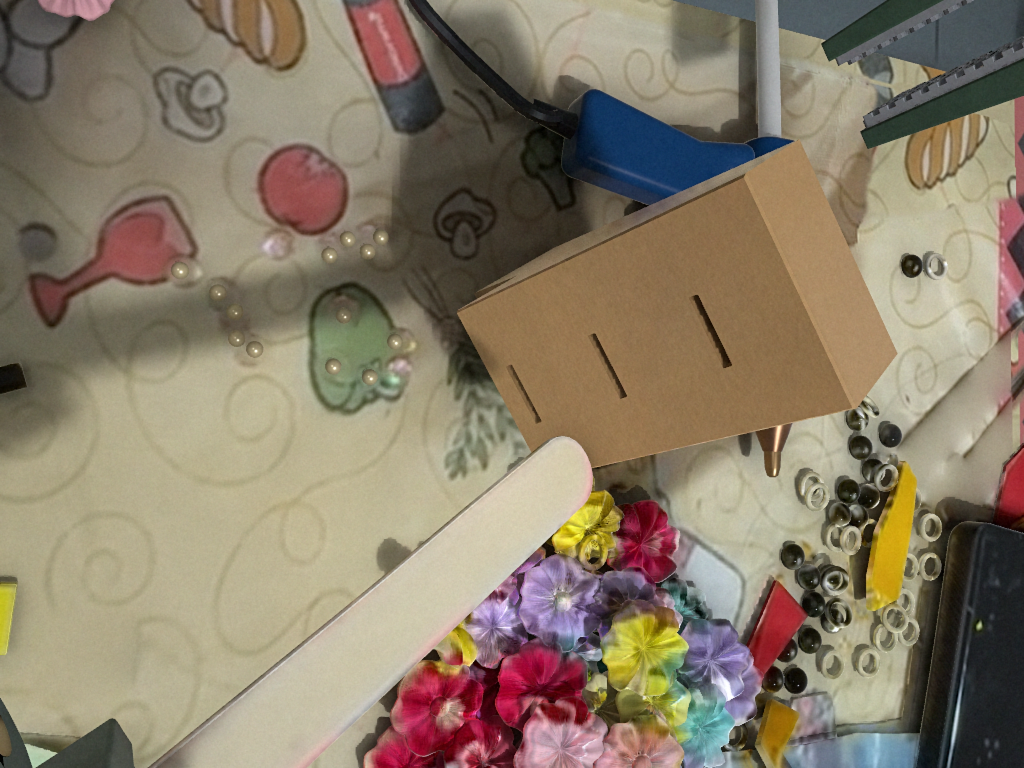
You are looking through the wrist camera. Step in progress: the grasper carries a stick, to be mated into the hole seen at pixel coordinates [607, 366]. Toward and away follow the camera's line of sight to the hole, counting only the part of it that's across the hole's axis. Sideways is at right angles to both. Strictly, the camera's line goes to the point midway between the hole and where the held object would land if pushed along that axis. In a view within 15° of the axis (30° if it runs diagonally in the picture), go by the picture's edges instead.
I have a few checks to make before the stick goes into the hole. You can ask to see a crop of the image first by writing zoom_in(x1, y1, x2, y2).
zoom_in(410, 250, 780, 620)
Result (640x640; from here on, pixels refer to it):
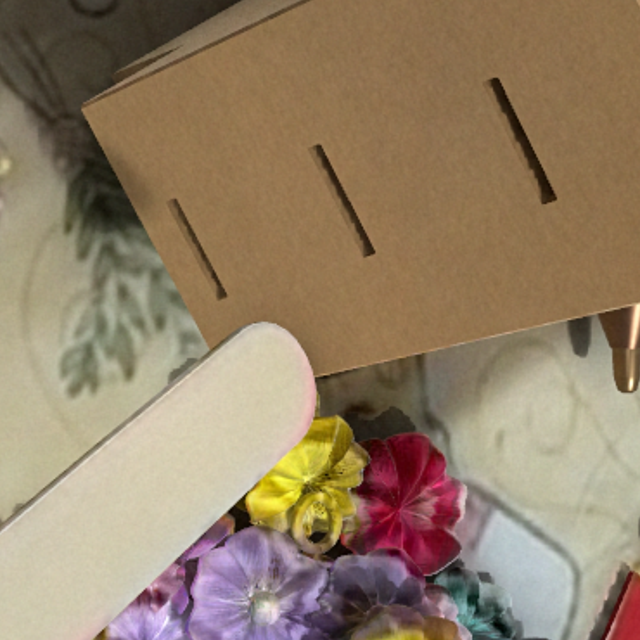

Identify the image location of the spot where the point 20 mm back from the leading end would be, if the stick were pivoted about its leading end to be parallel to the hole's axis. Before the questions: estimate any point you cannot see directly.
x=200, y=447

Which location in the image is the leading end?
x=302, y=355

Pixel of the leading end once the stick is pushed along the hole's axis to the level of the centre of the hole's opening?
x=382, y=284

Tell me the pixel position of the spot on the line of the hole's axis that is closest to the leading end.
x=257, y=267

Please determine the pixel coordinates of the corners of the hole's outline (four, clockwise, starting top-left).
x=307, y=148, x=320, y=143, x=376, y=253, x=363, y=257

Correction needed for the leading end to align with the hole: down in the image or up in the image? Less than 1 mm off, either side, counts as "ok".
up

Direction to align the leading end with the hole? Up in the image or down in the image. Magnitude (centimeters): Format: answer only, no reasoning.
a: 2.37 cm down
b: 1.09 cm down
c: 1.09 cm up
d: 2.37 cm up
c

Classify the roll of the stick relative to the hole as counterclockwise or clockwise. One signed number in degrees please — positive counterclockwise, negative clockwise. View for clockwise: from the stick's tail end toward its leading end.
-1

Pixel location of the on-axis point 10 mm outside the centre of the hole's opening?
x=297, y=236

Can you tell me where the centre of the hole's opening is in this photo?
x=342, y=200

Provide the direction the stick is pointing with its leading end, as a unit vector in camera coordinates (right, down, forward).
[0.60, -0.42, 0.68]

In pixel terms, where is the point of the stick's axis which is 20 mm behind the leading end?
x=199, y=446
